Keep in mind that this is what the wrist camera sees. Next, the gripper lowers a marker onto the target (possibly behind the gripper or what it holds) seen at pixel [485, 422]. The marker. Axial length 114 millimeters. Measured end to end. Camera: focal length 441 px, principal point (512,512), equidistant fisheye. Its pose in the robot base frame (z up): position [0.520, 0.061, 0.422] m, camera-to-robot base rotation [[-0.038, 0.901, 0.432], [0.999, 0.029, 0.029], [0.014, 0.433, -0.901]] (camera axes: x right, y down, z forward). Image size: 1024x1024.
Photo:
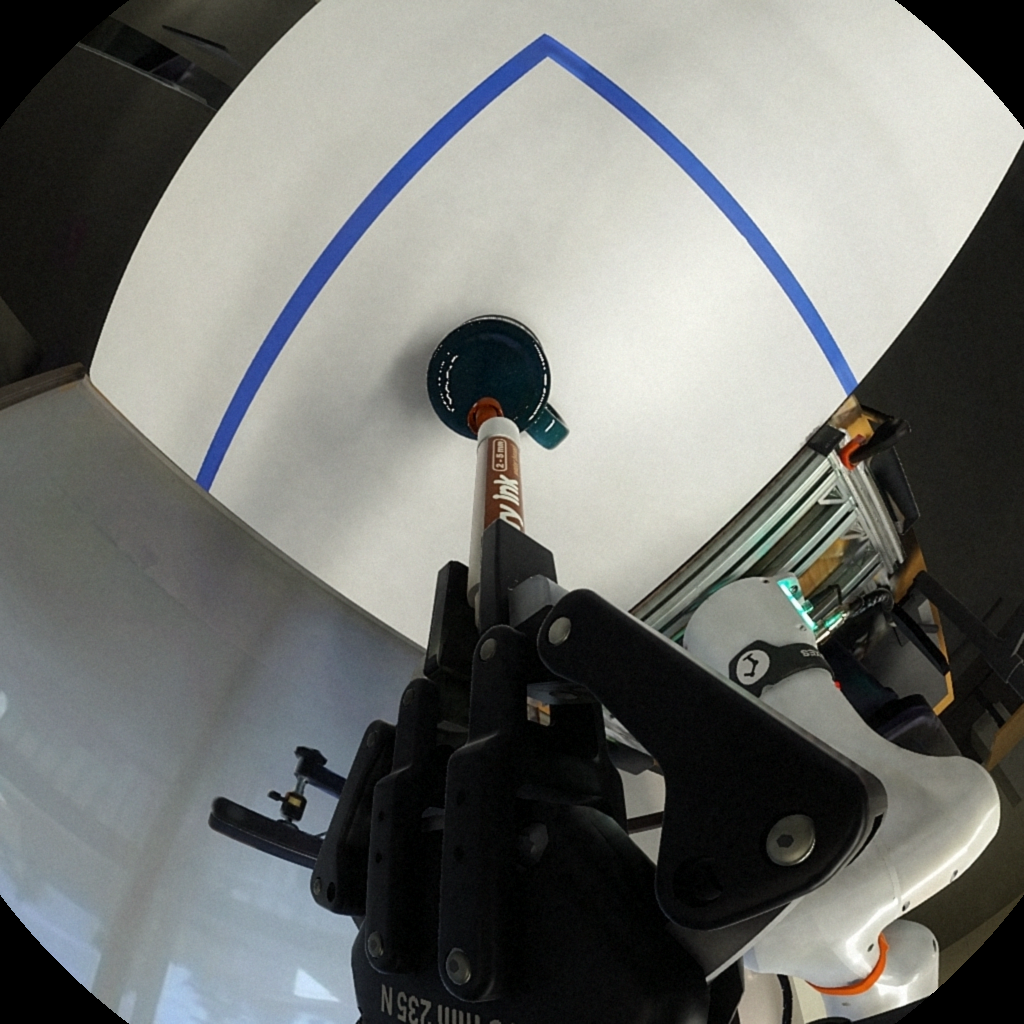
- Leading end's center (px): (498,434)
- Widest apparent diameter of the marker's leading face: 41 px
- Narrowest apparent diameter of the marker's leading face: 36 px
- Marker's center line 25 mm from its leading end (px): (498,465)
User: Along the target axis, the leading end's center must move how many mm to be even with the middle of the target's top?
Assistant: Can't tell exactly when looking along the axis: roughly 18 to 40 mm. A look from the side would settle it.
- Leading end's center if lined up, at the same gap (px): (483,434)
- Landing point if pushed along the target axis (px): (499,422)
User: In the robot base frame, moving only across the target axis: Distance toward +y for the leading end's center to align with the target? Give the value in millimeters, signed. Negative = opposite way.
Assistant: -6.8
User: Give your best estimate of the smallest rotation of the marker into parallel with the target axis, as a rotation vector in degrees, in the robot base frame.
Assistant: [1, -13, 0]
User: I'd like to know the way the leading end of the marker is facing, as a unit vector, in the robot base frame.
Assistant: [-0.22, -0.02, -0.98]
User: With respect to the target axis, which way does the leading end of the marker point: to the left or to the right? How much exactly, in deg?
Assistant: 0°
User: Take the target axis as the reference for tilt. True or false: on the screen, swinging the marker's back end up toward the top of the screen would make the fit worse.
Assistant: False
